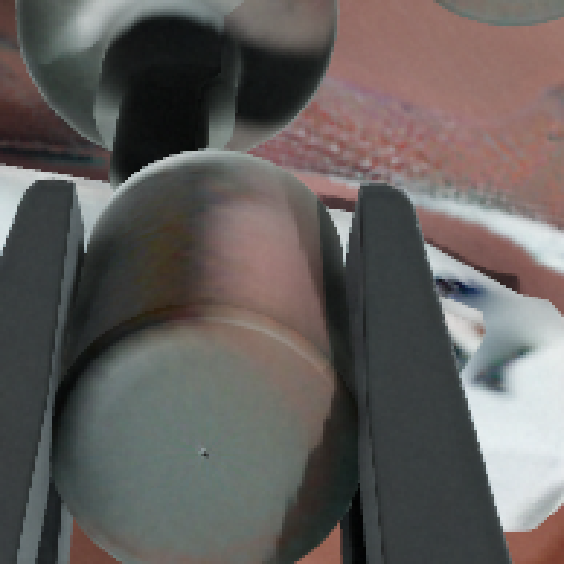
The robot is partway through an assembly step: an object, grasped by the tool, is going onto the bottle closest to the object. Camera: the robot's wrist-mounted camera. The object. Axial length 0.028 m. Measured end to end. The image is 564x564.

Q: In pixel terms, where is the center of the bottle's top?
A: (157, 175)
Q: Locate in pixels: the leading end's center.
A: (214, 267)
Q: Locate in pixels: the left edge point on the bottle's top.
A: (107, 171)
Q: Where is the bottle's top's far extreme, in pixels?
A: (153, 217)
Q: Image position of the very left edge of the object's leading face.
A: (86, 254)
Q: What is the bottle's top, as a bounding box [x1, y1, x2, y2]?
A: [108, 133, 205, 216]
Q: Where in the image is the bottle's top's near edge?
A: (160, 132)
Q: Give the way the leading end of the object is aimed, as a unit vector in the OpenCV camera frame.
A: [0.07, -0.29, 0.95]
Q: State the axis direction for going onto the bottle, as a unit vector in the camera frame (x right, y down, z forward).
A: [0.08, -0.44, 0.90]
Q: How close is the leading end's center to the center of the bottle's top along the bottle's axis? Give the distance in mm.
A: 21 mm
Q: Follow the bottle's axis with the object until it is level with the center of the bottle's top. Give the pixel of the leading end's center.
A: (222, 134)
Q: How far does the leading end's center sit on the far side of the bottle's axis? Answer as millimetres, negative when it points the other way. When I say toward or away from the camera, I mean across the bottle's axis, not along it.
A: -5
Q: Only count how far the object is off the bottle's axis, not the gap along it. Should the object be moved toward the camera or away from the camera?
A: away from the camera
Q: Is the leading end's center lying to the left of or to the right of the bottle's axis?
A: right
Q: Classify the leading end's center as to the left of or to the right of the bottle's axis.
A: right
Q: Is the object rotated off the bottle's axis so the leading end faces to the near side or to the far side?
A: far side
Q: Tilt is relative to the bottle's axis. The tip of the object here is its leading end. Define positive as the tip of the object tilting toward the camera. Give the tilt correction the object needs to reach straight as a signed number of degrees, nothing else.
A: 9
